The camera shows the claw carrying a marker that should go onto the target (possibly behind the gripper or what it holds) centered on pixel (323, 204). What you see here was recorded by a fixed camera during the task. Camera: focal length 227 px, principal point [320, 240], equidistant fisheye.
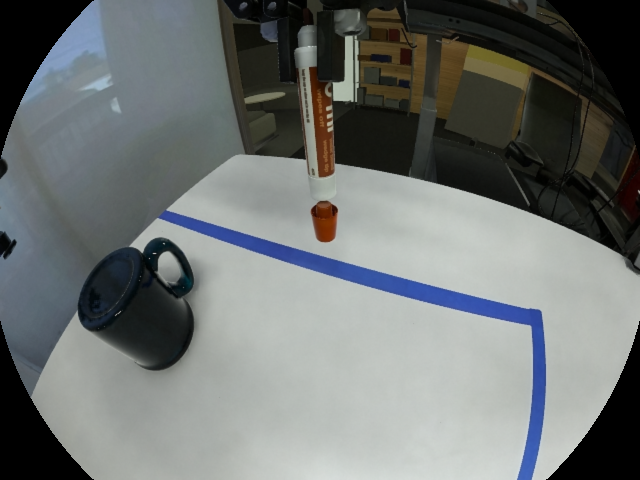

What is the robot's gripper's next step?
Move the marker 8.5 mm closer to the camera. Then push it straight on.
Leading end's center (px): [323, 193]
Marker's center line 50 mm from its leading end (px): [317, 120]
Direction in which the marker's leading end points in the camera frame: [0.07, 0.71, 0.70]
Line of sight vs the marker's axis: 57°
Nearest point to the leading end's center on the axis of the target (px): [323, 201]
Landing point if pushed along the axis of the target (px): [323, 196]
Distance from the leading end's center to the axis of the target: 8.5 mm
